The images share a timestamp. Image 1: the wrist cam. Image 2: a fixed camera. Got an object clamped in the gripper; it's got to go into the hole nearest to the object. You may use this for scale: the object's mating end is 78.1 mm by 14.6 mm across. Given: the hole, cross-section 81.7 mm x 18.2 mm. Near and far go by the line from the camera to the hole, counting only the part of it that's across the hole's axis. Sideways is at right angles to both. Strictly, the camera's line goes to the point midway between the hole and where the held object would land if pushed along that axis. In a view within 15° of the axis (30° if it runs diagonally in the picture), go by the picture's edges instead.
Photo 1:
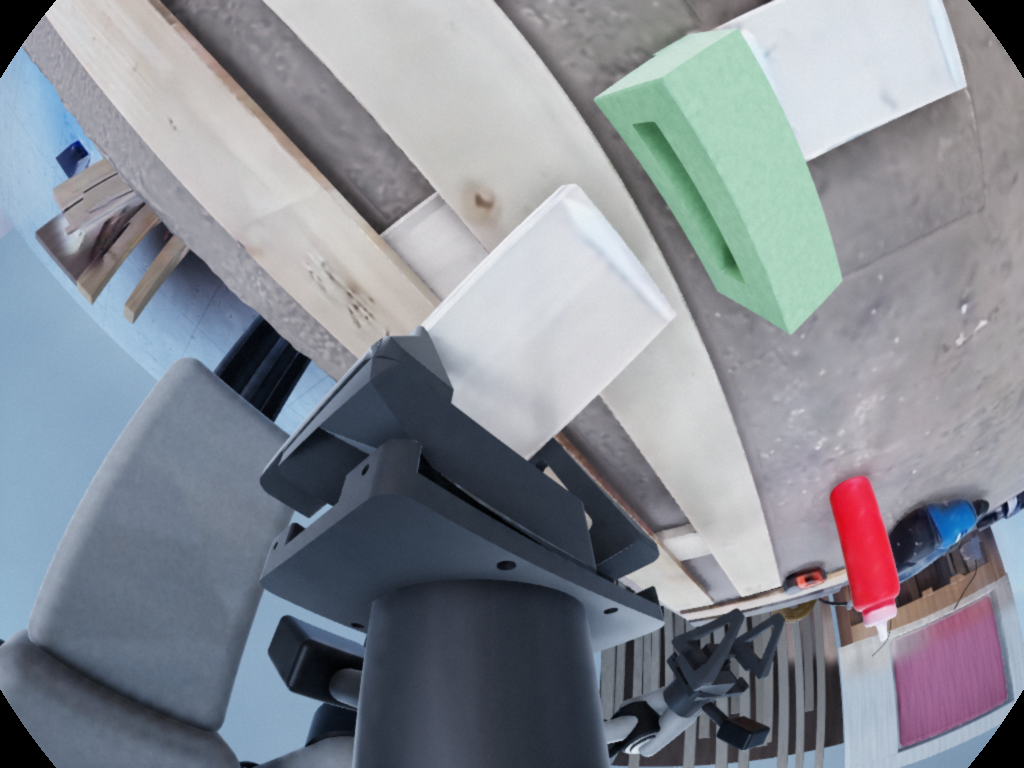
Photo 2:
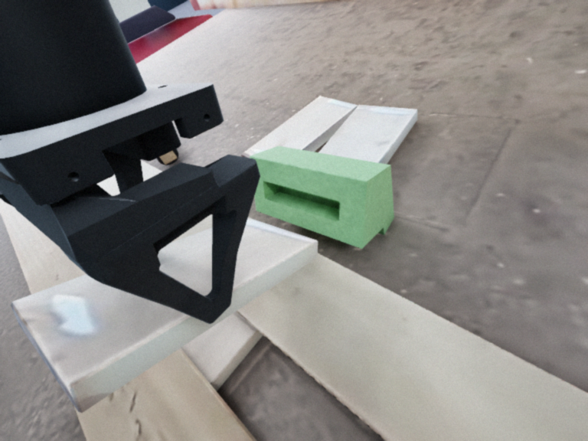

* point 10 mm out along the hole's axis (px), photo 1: (679, 220)
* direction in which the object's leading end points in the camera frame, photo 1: [0.70, -0.71, -0.11]
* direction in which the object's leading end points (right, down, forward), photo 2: [0.62, -0.29, 0.73]
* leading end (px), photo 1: (626, 250)
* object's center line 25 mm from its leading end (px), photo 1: (588, 289)
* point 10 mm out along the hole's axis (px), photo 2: (290, 204)
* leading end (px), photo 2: (278, 234)

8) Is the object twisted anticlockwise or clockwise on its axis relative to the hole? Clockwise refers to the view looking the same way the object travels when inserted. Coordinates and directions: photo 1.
anticlockwise
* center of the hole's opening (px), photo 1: (695, 206)

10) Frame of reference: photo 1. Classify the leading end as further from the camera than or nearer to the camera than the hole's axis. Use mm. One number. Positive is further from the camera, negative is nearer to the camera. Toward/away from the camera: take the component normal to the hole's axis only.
17

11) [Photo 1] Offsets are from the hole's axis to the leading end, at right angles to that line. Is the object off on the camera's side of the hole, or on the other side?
the other side
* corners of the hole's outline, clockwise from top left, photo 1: (631, 124), (654, 121), (746, 284), (722, 272)
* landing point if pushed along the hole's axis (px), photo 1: (677, 207)
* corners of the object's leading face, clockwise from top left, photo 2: (244, 215), (318, 240), (317, 258), (245, 230)

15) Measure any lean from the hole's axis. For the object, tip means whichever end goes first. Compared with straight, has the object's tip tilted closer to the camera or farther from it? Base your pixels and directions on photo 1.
Farther from the camera.

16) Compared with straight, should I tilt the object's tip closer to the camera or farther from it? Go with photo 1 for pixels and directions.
Closer to the camera.
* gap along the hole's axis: 32 mm
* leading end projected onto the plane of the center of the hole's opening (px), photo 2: (302, 219)
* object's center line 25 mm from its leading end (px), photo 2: (256, 245)
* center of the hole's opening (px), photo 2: (298, 200)
